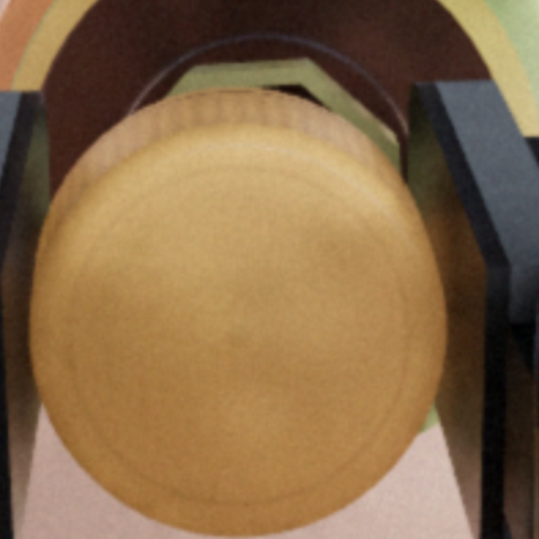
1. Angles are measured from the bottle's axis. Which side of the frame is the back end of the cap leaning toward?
Right

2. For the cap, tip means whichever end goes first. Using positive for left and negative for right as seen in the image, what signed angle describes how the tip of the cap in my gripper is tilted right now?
5°

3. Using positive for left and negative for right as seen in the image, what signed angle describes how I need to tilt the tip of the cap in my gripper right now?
-5°

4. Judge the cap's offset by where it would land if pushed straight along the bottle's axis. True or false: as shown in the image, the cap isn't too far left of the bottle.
False

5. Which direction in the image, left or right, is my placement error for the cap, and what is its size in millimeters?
Left, 1.7 mm

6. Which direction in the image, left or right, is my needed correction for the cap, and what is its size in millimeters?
Right, 1.7 mm

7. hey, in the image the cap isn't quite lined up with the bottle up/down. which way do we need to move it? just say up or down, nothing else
up

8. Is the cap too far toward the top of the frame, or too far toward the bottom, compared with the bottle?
Too far toward the bottom

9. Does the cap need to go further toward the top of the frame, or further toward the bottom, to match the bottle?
Further toward the top

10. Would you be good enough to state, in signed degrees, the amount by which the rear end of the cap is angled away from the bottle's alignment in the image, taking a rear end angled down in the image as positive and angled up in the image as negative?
+4°
